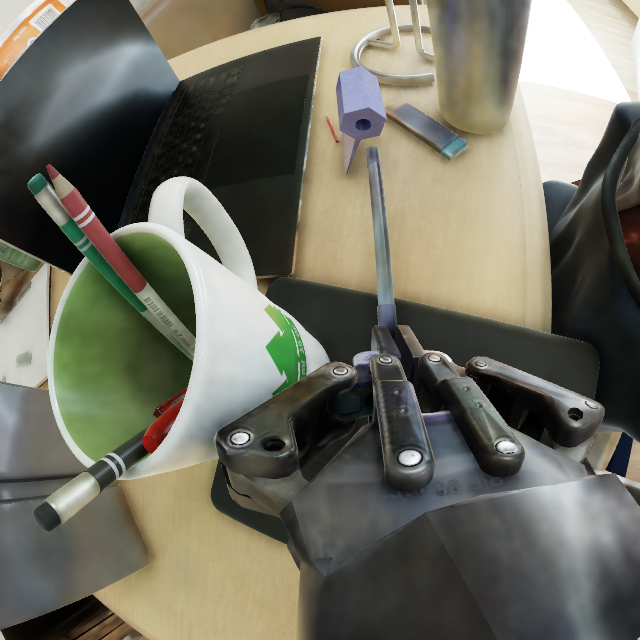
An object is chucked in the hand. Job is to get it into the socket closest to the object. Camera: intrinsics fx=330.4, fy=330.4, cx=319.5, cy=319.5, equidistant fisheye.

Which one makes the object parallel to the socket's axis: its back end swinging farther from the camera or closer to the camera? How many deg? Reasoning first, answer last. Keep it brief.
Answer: If it were straight, the object would be seen about 47° from end-on
It's seen about 48° from end-on
Its back end leans 48 - 47 = 1° farther from the camera, so its leading end points closer to the camera
Final answer: closer, 1°
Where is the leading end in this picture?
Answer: (372, 149)
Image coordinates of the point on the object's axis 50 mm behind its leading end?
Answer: (378, 210)
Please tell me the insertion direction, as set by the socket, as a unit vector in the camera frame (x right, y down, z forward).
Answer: [-0.02, -0.97, 0.24]
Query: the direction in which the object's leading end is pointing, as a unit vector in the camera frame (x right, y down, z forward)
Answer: [-0.01, -0.98, 0.22]
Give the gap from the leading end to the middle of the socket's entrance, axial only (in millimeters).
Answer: 23.5 mm
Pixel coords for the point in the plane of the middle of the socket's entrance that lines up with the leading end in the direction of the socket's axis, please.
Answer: (368, 127)
